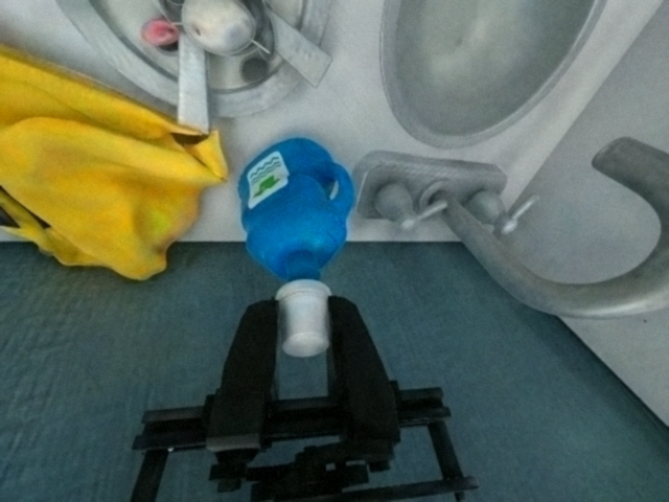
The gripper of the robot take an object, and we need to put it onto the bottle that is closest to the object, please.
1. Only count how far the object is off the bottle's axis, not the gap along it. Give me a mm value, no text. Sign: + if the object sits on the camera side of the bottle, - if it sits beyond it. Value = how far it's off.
-2.3

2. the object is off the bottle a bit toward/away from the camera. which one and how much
away, 2.3 mm

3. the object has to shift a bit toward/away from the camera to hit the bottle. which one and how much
toward, 2.3 mm

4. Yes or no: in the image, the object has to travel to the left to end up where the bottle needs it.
No

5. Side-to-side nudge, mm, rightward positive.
1.8 mm

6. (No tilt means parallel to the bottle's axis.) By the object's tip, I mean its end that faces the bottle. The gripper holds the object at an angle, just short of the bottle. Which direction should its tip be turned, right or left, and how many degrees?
Left, 6 degrees
